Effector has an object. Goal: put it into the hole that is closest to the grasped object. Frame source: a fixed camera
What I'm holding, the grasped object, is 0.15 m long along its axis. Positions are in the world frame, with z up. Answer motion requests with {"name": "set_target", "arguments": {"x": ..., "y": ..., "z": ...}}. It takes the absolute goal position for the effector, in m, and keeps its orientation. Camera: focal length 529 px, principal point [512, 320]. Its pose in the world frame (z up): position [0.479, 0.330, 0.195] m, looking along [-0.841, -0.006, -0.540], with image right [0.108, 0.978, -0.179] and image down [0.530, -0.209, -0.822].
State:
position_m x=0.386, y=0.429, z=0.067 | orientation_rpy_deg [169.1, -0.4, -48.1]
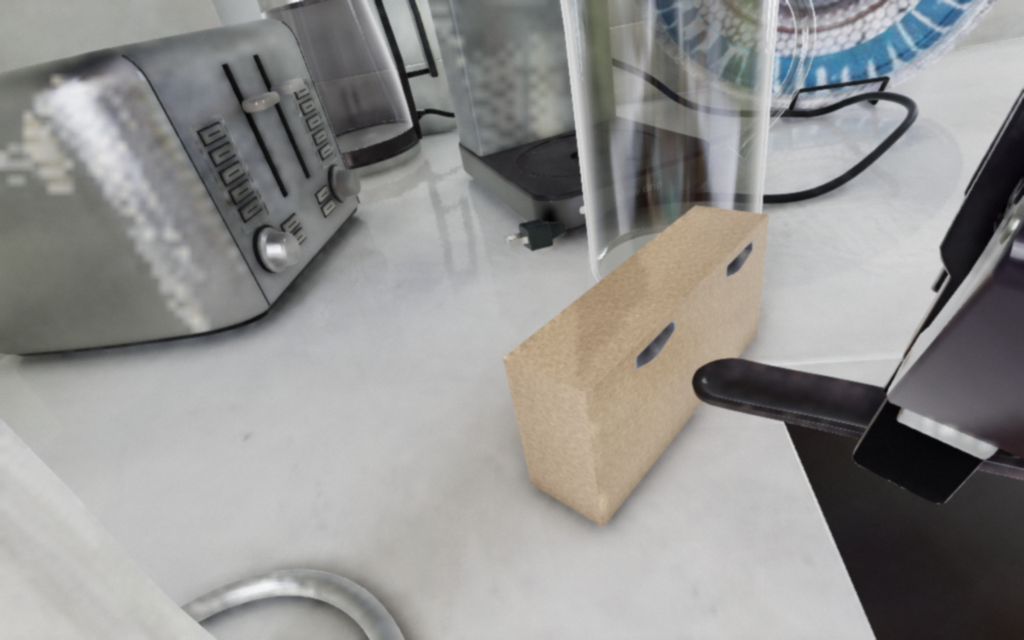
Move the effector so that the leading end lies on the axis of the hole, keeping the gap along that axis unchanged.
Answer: {"name": "set_target", "arguments": {"x": 0.380, "y": 0.436, "z": 0.065}}
